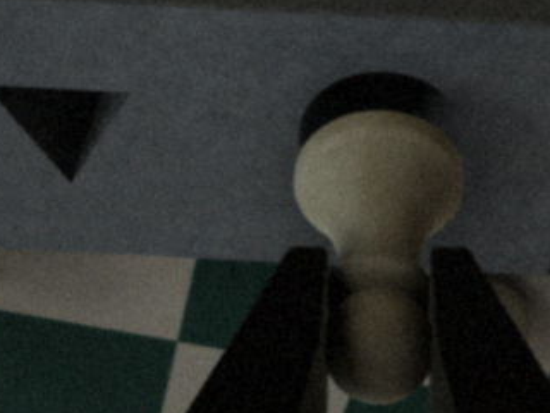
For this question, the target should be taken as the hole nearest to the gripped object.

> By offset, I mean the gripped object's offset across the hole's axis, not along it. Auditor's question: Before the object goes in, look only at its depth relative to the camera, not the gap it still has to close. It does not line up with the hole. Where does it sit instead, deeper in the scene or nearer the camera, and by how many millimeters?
Nearer the camera, 3 mm
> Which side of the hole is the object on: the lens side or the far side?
the lens side
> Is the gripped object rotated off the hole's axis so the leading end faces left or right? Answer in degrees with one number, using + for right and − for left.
0
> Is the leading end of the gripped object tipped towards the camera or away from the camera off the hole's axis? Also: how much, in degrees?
towards, 2°
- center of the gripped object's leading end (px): (378, 170)
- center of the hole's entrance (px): (380, 138)
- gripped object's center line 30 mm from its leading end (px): (378, 371)
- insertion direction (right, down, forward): [0.02, -0.60, 0.80]
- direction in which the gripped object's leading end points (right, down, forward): [0.01, -0.62, 0.78]
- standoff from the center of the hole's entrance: 9 mm
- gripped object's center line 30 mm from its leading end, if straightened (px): (377, 366)
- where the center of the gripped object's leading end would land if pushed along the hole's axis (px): (379, 122)
